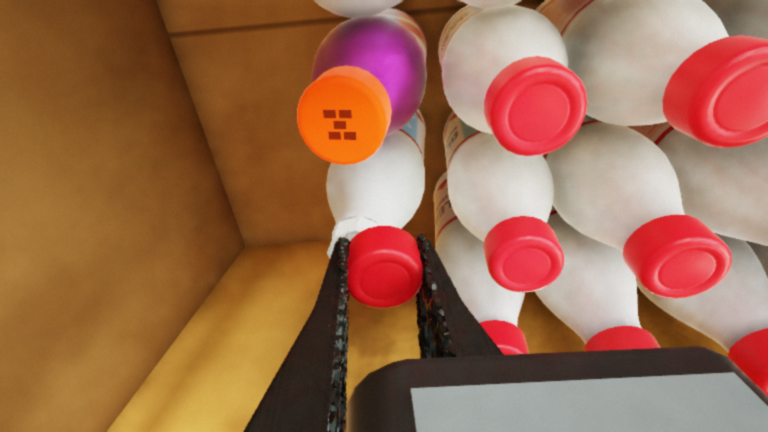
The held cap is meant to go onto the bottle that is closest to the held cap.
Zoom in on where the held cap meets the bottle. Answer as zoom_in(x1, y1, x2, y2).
zoom_in(260, 140, 460, 340)
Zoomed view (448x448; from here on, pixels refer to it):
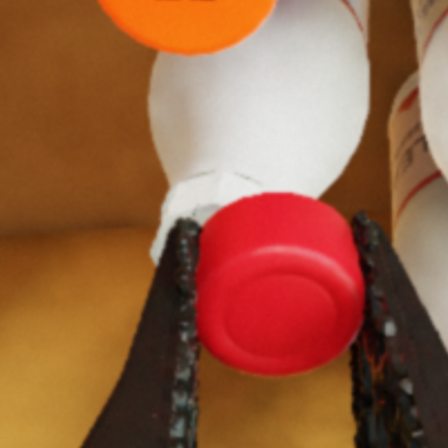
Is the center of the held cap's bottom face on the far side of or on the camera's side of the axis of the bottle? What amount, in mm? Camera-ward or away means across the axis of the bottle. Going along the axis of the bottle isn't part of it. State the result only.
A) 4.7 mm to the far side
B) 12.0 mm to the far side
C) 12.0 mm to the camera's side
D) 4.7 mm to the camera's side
D
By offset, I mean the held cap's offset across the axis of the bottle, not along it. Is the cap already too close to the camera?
Yes
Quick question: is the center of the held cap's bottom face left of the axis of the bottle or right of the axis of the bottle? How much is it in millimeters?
right, 10.3 mm
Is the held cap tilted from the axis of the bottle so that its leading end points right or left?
left
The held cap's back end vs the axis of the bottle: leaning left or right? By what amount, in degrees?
right, 9.7°
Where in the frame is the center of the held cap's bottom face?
(274, 261)
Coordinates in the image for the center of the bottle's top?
(215, 258)
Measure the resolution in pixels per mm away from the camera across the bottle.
4.3
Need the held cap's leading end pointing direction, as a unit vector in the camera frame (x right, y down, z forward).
[-0.07, -0.54, 0.84]
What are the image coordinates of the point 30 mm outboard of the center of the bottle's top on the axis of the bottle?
(181, 382)
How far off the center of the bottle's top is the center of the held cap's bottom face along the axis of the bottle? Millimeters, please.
3.1 mm
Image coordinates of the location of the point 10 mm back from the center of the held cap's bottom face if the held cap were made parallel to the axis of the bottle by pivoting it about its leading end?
(267, 299)
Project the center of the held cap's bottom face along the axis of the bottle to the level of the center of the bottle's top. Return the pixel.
(276, 250)
